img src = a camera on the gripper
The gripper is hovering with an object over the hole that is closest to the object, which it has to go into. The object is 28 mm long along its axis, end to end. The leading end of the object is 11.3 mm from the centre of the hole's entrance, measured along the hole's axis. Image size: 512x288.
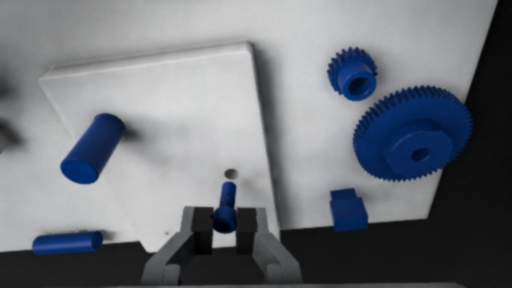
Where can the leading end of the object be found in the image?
[229, 186]
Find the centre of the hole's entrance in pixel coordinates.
[231, 174]
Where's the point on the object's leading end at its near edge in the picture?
[229, 181]
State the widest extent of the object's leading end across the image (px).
14 px
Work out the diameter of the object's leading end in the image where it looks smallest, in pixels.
10 px
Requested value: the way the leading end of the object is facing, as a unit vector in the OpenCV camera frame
[0.02, -0.60, 0.80]
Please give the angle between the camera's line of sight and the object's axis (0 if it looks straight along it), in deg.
45°
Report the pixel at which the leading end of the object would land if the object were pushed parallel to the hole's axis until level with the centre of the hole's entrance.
[230, 172]
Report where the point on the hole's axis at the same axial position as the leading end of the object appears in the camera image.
[230, 188]
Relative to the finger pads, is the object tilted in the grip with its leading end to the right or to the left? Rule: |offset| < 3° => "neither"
right
